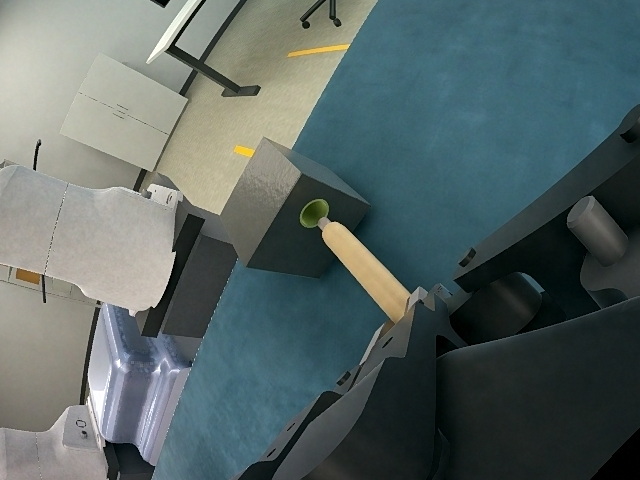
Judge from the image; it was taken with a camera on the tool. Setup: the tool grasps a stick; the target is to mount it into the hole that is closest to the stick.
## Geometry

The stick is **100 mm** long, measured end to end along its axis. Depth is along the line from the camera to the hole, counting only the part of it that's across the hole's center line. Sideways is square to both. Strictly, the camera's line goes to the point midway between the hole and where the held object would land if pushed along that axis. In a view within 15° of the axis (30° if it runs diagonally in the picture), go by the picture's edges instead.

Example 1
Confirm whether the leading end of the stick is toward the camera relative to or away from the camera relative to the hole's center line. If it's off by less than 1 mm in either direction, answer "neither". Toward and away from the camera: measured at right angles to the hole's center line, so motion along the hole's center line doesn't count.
toward
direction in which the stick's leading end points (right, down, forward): [-0.53, -0.61, 0.59]
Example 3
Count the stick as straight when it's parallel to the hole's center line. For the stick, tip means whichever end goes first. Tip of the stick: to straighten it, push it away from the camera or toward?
Away
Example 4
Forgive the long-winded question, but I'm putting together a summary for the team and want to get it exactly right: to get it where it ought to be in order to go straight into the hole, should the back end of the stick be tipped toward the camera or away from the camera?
Toward
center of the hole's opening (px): (314, 213)
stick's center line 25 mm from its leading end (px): (350, 252)
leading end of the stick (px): (321, 220)
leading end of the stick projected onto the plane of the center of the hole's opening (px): (312, 211)
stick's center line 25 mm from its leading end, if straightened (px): (348, 251)
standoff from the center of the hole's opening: 9.4 mm
